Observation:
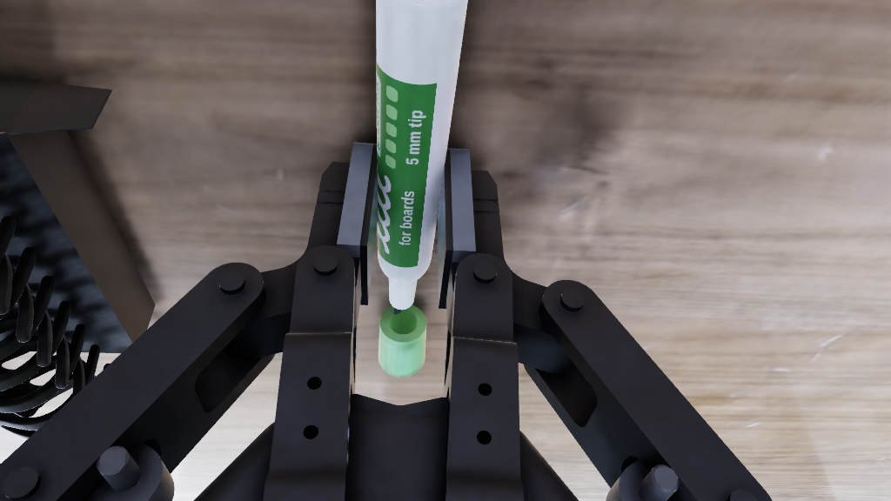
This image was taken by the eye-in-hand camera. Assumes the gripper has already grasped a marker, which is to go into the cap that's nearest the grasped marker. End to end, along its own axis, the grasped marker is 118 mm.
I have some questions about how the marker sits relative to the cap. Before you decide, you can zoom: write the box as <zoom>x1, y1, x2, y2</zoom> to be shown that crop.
<zoom>340, 250, 440, 350</zoom>
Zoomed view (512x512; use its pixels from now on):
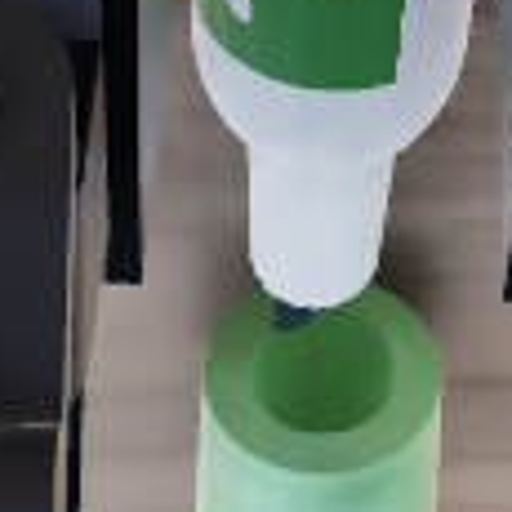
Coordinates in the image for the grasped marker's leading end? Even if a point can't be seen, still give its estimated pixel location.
[297, 321]
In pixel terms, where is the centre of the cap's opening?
[322, 371]
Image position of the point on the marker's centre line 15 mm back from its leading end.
[305, 187]
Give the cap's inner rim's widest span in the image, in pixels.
146
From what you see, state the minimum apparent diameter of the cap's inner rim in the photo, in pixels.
122
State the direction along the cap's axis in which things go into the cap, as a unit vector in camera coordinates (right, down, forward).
[-0.07, 0.63, 0.77]
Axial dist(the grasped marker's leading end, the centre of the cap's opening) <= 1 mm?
no
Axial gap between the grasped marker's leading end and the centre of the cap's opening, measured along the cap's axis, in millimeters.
3.0 mm
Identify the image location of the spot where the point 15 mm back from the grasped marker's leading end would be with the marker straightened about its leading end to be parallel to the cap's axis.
[301, 185]
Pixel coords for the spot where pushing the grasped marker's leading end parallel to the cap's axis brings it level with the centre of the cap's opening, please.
[296, 346]
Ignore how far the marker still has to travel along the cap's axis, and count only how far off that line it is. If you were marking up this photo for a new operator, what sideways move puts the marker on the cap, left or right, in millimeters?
Right, 1.7 mm
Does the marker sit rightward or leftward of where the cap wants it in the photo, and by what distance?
Leftward, 1.7 mm
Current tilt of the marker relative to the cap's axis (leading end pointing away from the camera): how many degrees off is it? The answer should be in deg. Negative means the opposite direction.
0
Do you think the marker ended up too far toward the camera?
No
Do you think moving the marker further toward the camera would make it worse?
No
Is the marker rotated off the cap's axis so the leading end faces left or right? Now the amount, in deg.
1 degree left
